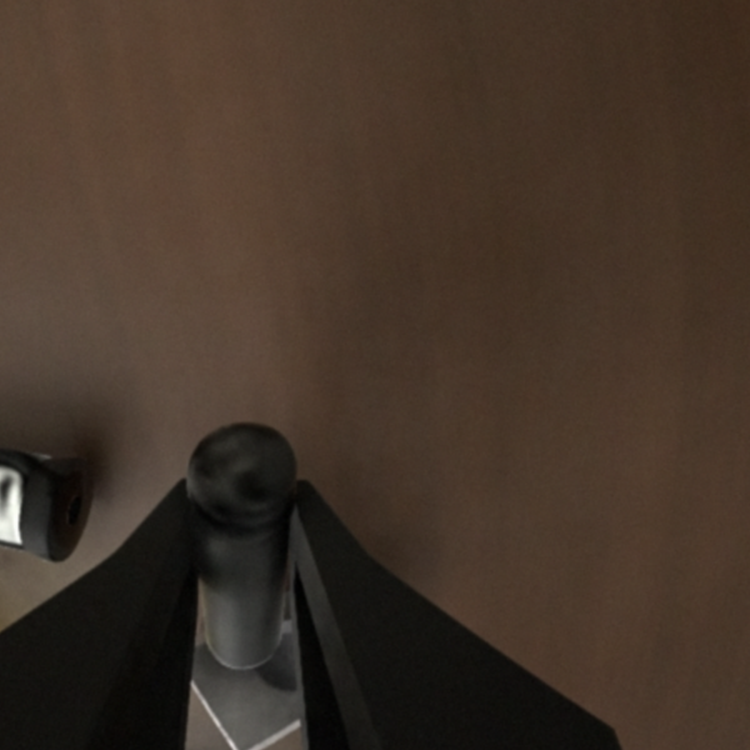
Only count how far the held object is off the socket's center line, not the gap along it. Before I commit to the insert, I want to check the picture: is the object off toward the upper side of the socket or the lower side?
It's off toward the upper side in the picture.

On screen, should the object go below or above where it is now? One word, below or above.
below

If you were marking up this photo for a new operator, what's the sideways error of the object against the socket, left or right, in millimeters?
Left, 11 mm

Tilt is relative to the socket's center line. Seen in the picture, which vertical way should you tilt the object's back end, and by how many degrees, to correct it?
Down, 15°

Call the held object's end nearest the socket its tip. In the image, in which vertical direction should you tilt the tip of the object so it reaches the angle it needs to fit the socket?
Up
